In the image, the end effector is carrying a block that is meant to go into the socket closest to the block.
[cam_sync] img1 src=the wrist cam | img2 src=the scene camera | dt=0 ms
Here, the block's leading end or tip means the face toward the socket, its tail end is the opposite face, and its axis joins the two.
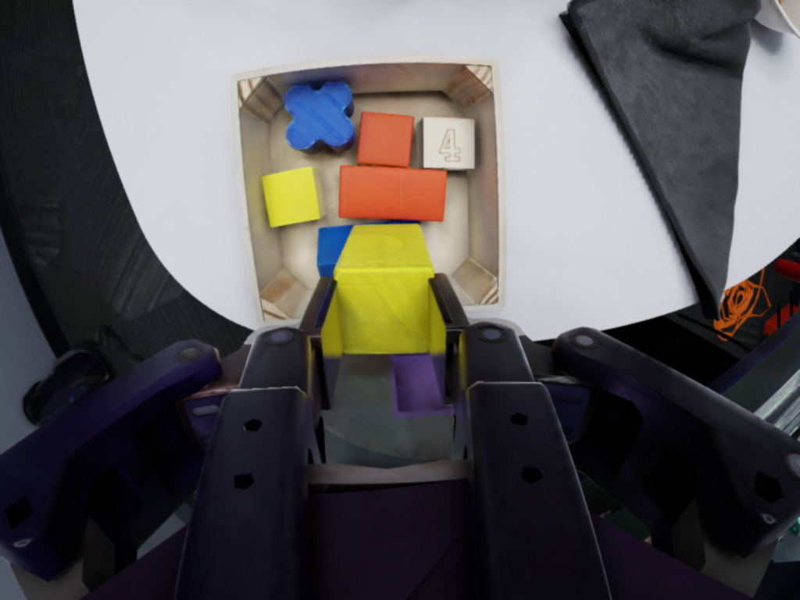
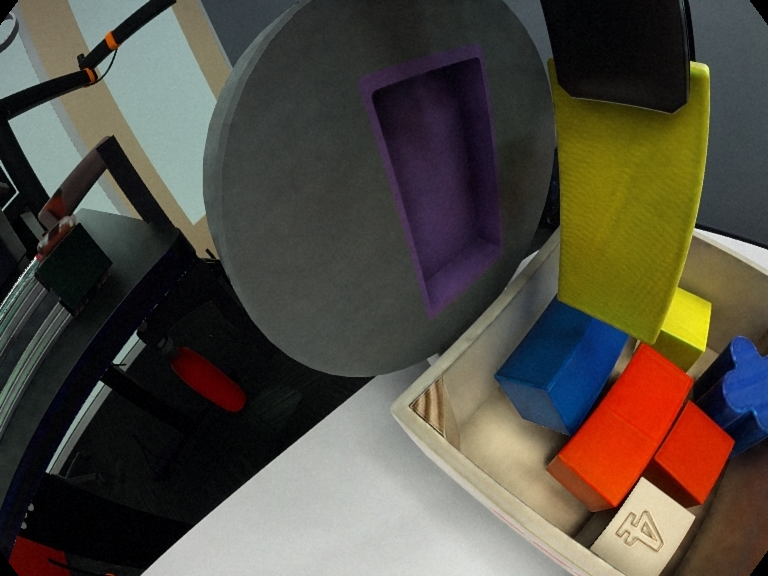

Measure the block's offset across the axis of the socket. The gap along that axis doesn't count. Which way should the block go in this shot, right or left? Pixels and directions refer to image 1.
It should go right.
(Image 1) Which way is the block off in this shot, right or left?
It's off to the left.
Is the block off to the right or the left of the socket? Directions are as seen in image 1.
It's off to the left.
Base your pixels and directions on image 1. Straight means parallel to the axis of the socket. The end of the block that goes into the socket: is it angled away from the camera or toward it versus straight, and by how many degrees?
Away from the camera, 6°
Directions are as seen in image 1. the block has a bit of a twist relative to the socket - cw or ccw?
cw
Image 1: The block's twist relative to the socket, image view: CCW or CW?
CW
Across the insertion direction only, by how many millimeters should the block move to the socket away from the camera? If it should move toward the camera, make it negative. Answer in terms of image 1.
+5.3 mm
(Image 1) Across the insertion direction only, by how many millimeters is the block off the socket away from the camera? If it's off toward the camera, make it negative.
-5.3 mm
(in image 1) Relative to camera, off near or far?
Near
